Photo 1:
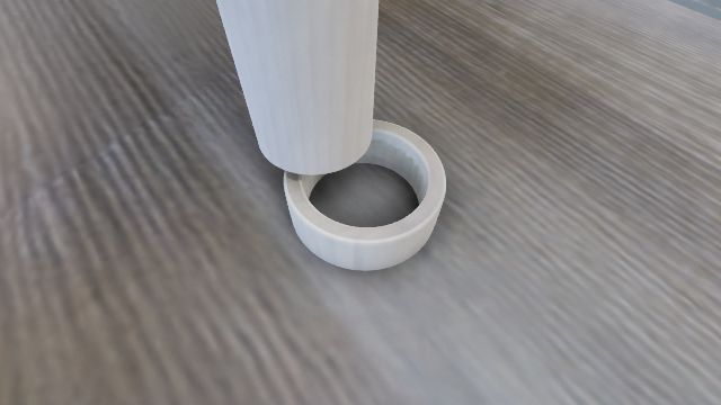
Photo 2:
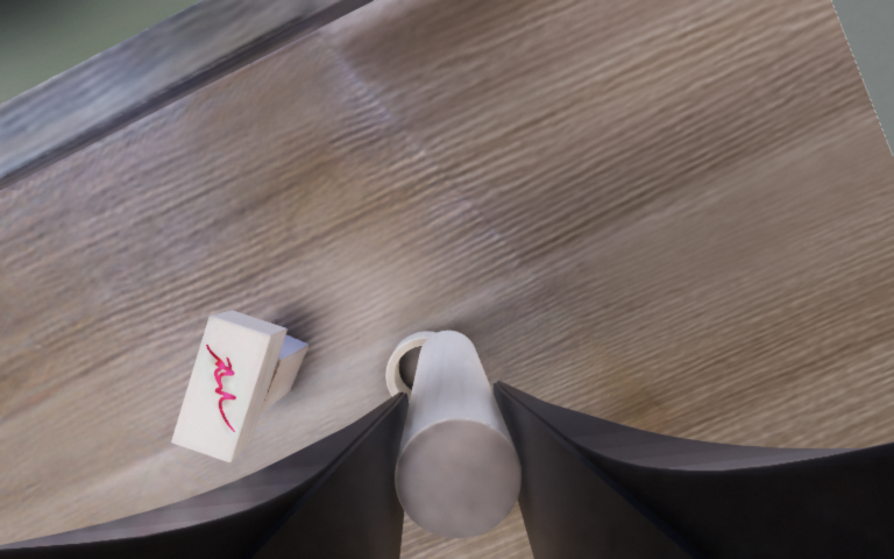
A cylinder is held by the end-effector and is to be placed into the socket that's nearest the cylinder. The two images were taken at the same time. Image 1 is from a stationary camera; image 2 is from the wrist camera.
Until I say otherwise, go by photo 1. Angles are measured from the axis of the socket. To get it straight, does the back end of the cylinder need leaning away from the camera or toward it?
Toward the camera

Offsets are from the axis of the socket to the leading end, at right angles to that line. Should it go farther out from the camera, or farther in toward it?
Farther in toward the camera, 10.8 mm.

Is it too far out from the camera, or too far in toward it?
Too far out from the camera, 10.8 mm.

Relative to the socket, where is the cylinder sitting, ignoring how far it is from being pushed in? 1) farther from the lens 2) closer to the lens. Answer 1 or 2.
1

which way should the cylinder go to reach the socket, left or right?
right
